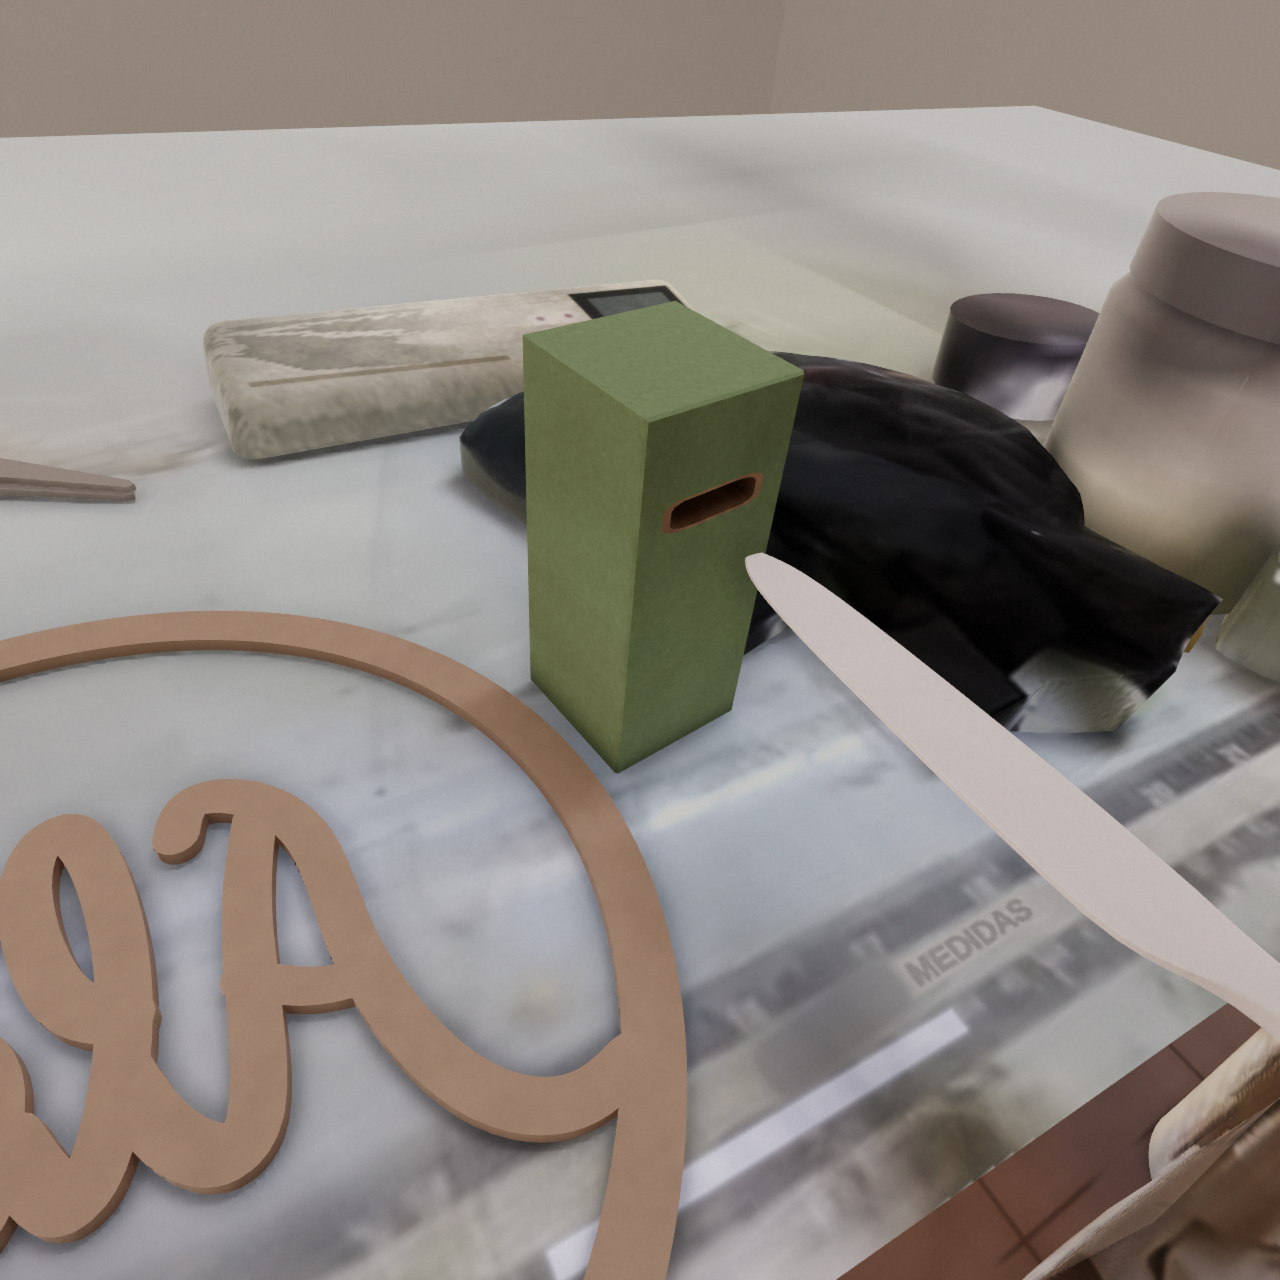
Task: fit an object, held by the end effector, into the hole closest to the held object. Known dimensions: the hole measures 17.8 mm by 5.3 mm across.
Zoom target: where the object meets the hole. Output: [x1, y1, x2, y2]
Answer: [520, 390, 1050, 920]
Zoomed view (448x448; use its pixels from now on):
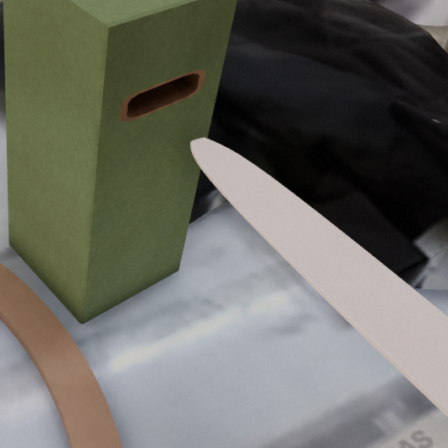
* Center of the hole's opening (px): (164, 95)
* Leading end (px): (197, 140)
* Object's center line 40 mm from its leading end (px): (368, 291)
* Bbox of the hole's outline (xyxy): [126, 73, 199, 117]
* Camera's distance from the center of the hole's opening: 13.5 cm
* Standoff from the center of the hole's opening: 10 mm
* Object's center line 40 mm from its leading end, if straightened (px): (376, 275)
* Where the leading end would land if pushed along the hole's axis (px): (161, 113)
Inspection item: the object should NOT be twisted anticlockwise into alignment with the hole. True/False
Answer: False
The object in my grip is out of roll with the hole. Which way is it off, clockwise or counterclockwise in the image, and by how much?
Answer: Clockwise, by 12°.
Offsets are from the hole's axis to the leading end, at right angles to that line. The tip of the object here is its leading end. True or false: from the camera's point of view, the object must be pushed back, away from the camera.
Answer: False
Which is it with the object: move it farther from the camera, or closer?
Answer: Move it closer to the camera, 3 mm.
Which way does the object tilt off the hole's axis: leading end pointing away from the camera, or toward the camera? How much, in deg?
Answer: Toward, 5°
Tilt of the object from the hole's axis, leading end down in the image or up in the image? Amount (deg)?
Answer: Up, 4°
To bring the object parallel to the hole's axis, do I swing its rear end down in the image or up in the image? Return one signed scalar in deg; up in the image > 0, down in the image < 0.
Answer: 4
